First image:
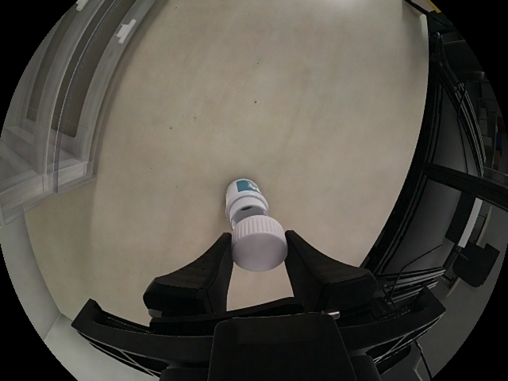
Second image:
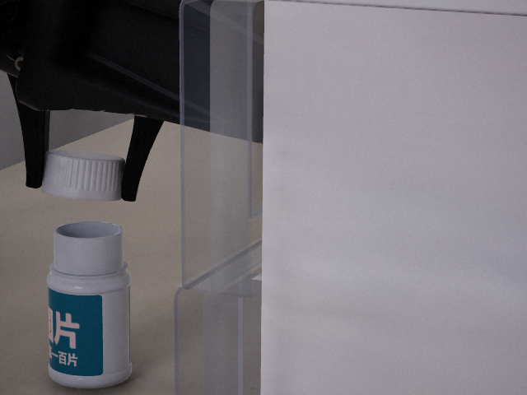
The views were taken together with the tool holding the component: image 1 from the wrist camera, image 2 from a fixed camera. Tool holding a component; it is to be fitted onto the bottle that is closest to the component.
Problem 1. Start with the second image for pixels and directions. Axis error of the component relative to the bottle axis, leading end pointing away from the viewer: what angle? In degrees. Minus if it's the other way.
-6

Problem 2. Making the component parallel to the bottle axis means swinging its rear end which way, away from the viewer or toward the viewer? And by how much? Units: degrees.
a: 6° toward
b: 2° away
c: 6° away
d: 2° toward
a

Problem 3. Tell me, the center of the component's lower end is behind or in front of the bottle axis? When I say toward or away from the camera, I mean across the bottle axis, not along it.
Behind

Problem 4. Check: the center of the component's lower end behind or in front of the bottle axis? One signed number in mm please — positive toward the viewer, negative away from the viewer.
-3

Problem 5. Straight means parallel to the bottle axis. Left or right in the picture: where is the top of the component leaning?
Right

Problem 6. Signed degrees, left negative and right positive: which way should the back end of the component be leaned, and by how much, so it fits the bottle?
-6°
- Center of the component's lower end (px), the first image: (257,236)
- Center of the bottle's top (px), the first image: (250,223)
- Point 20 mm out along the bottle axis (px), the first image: (254,237)
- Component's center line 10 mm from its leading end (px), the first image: (258,246)
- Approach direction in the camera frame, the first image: [-0.15, -0.29, 0.94]
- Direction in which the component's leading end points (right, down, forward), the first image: [-0.05, -0.41, 0.91]
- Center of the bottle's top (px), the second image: (88,229)
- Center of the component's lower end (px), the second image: (81,194)
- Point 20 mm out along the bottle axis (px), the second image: (87,186)
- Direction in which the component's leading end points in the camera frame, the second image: [-0.11, 0.99, 0.11]
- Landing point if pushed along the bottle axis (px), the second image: (82,228)
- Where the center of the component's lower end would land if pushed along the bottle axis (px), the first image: (254,226)
